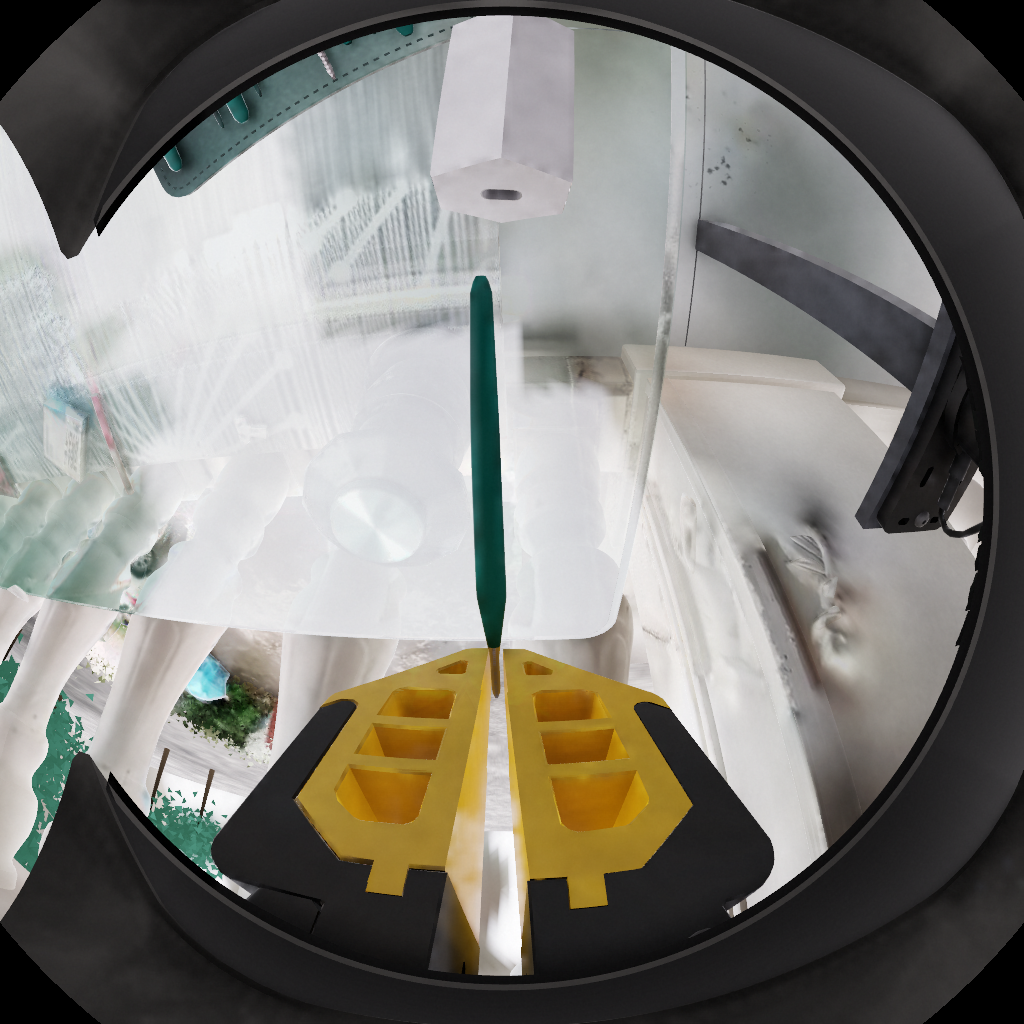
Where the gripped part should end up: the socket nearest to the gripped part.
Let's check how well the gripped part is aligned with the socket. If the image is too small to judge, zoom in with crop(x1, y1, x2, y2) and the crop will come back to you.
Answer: crop(260, 40, 660, 440)
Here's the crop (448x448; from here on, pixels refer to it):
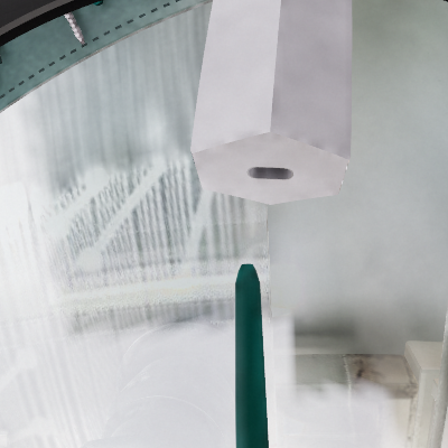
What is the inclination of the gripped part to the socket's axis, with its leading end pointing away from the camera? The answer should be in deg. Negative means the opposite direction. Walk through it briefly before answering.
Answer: If it were straight, the gripped part would be seen about 73° from end-on
It's seen about 79° from end-on
Its back end leans 79 - 73 = 6° away from the camera, so its leading end points towards the camera
So: -6
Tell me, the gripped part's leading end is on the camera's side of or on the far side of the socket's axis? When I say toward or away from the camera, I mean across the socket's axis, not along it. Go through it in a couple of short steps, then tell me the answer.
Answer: Leading end at [247, 264], socket at [270, 173]
Gap along the axis ≈ 18.5 mm
Pushed straight in, it lands at [254, 159]
Its miss has a component of 12.6 px towards the camera
Scale that way ≈ 2.71 px/mm
Offset = 12.6 / 2.71 = 4.6 mm
So: Camera's side
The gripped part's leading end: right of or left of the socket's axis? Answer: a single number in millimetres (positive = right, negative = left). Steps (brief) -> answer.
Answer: Leading end at [247, 264], socket at [270, 173]
Gap along the axis ≈ 18.5 mm
Pushed straight in, it lands at [254, 159]
Its miss has a component of 16.5 px left
Scale that way ≈ 6.26 px/mm
Offset = 16.5 / 6.26 = 2.6 mm
So: -2.6
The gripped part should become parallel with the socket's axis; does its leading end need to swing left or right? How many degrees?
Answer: 5° right
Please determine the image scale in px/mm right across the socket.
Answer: 6.1
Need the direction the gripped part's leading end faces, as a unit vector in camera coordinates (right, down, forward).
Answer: [-0.03, -0.94, -0.33]
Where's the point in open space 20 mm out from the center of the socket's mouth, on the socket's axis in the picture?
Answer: [263, 282]
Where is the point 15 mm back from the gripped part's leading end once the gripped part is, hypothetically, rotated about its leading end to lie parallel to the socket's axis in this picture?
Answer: [241, 360]
